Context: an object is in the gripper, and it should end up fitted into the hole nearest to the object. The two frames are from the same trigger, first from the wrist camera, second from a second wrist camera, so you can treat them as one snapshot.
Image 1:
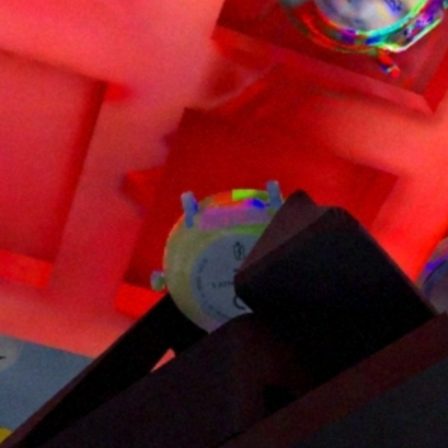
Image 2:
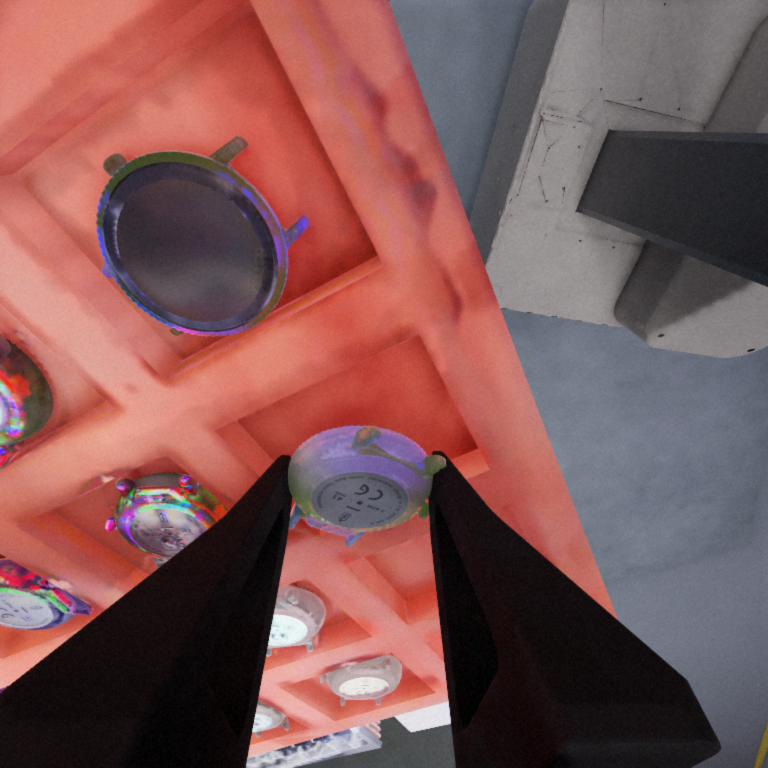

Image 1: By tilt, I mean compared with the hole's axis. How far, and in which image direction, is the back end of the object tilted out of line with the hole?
3° to the left
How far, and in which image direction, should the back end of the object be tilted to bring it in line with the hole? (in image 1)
3° to the right
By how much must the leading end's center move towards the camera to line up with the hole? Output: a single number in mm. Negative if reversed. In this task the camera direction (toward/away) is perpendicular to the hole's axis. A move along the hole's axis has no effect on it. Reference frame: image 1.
-1
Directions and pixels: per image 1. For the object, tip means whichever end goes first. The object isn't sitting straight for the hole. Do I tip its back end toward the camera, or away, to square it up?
Away
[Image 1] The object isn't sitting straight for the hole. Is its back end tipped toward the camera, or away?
Toward
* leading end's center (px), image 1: [246, 259]
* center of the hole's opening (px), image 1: [248, 244]
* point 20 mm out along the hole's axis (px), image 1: [250, 292]
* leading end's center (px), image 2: [361, 470]
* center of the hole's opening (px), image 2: [360, 451]
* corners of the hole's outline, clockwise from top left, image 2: [213, 430], [417, 330], [490, 470], [319, 537]
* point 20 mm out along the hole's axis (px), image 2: [360, 500]
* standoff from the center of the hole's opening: 8 mm
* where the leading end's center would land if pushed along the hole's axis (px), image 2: [361, 453]
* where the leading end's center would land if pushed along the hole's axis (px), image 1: [245, 243]
